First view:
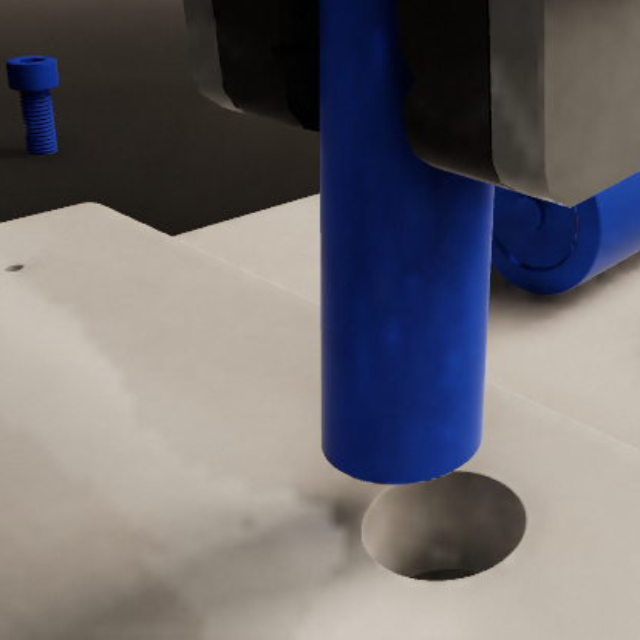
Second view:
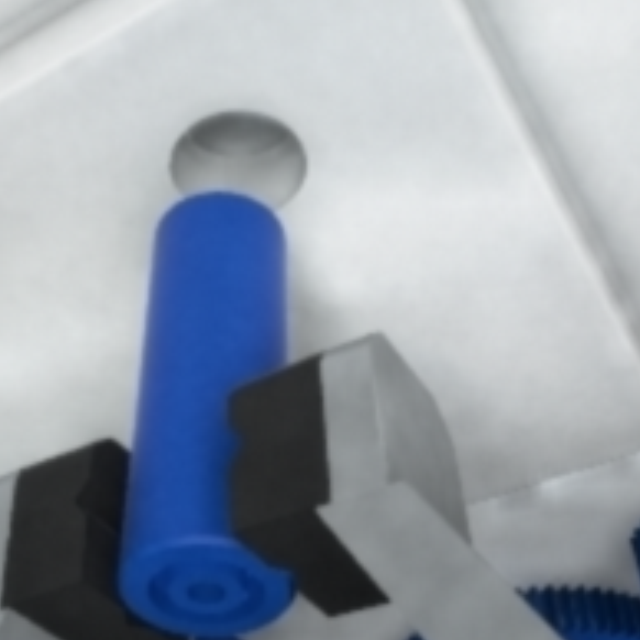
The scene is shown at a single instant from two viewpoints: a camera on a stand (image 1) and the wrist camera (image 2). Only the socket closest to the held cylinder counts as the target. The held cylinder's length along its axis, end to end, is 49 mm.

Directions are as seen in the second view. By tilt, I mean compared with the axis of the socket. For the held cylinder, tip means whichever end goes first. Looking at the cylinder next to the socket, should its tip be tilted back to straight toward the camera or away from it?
Its tip should be tilted back toward the camera.

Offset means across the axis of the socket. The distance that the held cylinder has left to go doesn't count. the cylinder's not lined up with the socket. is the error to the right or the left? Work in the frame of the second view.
to the left

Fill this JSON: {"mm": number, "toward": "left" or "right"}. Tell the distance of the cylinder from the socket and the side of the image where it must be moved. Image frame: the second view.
{"mm": 2.1, "toward": "right"}

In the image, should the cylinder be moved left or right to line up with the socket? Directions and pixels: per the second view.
Right

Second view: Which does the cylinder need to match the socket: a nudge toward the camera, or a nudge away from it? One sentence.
It needs a nudge toward the camera.

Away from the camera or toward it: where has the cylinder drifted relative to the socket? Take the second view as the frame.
Away from it

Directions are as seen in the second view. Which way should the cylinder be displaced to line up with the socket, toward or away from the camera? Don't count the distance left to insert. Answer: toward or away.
toward
